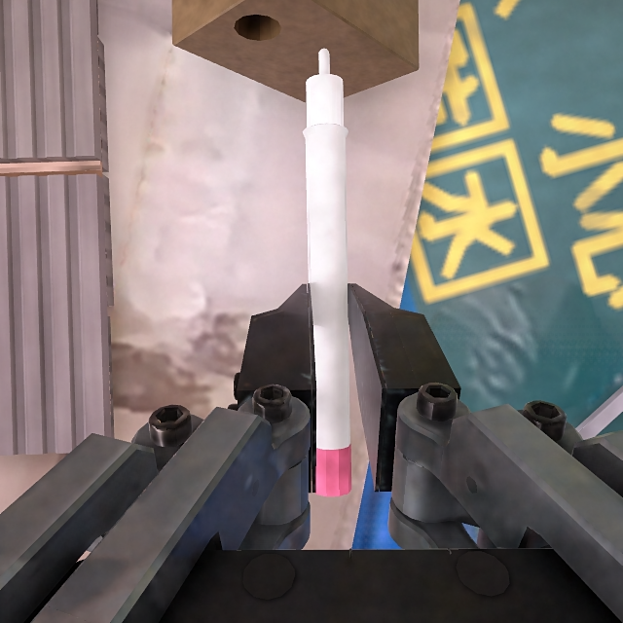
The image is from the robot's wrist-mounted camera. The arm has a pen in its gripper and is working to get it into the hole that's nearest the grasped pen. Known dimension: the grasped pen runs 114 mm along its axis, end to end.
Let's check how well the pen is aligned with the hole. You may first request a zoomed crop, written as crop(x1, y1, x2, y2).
crop(90, 0, 420, 330)
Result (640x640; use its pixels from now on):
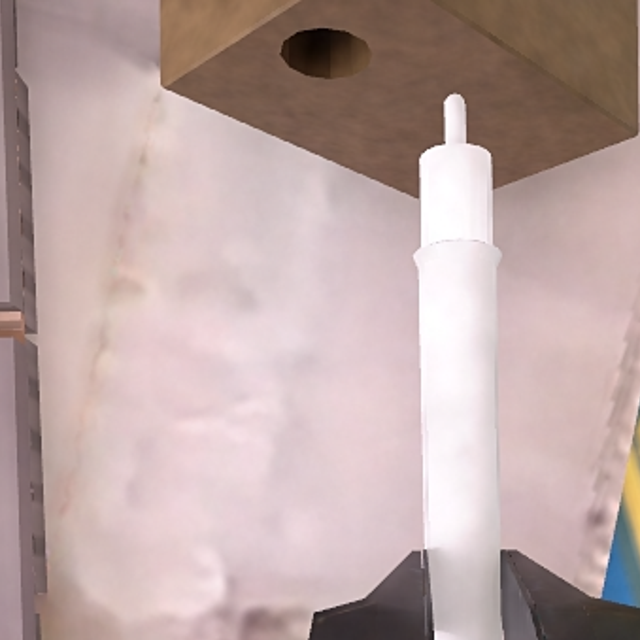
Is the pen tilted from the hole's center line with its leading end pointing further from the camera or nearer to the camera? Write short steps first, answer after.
If it were straight, the pen would be seen about 63° from end-on
It's seen about 64° from end-on
Its tail end leans 64 - 63 = 1° further from the camera, so its leading end points nearer to the camera
Answer: Nearer
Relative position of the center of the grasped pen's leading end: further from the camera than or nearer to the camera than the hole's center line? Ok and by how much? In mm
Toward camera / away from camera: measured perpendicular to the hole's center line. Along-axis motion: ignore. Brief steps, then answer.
Leading end at x=454, y=94, hole at x=326, y=54
Gap along the axis ≈ 7.7 mm
Pushed straight in, it lands at x=453, y=37
Its miss has a component of 18.6 px nearer to the camera
Scale that way ≈ 4.19 px/mm
Offset = 18.6 / 4.19 = 4.4 mm
Answer: 4.4 mm nearer
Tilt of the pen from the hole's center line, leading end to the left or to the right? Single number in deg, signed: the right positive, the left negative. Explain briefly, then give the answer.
Leading end at x=454, y=94
50 mm back along its center line: x=461, y=472
If it were straight, that would be at x=458, y=471
The difference has a component of 3.4 px to the right
At about 7.51 px/mm, that's 3.4 / 7.51 = 0.5 mm
Its tail end leans asin(0.5 / 50) = 1° that way, so its leading end points to the left
Answer: -1
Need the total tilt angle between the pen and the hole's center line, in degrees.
2
